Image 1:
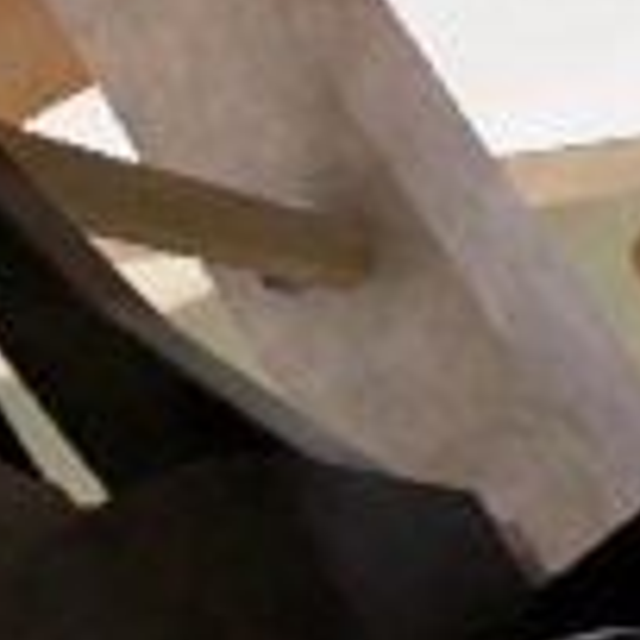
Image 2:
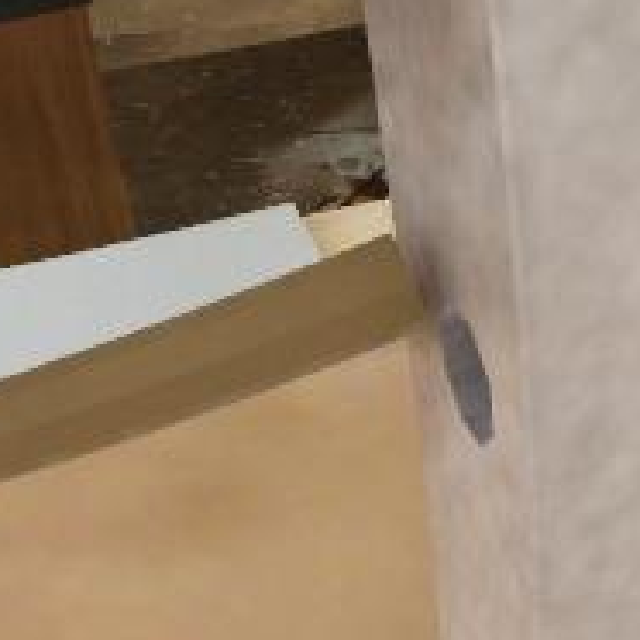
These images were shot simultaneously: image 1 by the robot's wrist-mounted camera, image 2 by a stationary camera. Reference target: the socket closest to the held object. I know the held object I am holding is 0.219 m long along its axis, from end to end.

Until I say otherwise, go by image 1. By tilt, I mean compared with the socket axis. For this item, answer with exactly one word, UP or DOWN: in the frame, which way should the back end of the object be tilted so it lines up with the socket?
DOWN

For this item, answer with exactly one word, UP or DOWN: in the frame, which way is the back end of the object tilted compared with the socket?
UP

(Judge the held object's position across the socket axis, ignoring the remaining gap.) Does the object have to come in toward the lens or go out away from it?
out

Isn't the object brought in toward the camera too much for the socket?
Yes

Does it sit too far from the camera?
No.

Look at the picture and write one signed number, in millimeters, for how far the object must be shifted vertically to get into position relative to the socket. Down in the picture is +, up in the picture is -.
-2 mm

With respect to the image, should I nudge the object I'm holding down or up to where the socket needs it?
up
